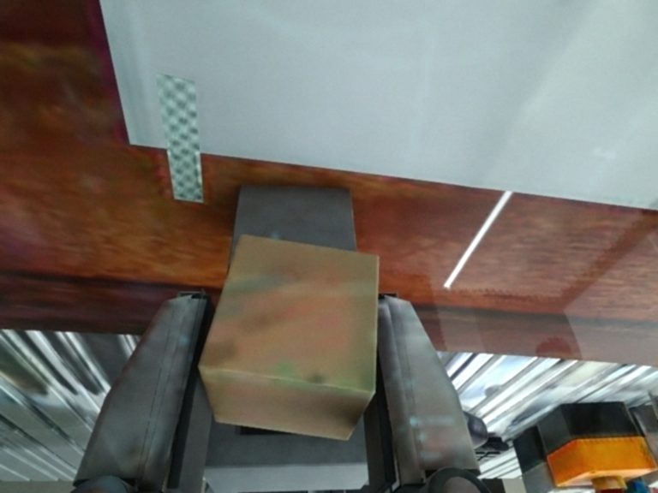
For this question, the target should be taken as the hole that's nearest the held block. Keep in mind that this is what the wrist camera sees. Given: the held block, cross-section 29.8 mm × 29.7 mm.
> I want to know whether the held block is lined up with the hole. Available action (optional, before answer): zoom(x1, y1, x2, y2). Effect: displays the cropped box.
zoom(140, 213, 420, 493)
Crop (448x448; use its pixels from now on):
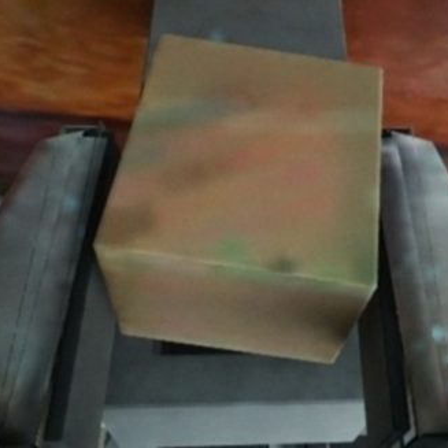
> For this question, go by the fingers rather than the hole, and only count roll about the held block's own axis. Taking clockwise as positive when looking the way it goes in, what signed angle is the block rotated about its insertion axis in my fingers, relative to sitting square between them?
8°
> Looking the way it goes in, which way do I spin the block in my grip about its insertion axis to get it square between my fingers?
Counterclockwise
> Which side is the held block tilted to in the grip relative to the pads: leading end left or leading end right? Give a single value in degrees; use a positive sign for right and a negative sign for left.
-3
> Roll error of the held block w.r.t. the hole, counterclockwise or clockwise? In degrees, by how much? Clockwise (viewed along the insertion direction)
8° clockwise
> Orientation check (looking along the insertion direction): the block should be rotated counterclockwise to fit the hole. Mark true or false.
True
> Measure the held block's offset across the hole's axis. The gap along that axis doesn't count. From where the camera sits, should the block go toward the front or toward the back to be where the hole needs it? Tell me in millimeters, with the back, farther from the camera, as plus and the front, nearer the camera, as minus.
+8.1 mm
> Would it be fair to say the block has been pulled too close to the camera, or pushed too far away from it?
pulled
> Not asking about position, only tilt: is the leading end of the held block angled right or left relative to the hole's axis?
left
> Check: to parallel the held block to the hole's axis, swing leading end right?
yes
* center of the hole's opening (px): [244, 265]
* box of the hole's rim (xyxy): [151, 189, 333, 355]
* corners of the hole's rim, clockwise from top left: [168, 189], [322, 190], [333, 352], [151, 355]
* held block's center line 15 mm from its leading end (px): [249, 202]
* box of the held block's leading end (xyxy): [119, 149, 345, 365]
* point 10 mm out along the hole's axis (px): [246, 243]
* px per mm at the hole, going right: 5.2
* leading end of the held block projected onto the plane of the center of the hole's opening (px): [240, 307]
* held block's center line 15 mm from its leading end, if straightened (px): [246, 201]
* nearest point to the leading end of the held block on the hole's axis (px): [248, 199]
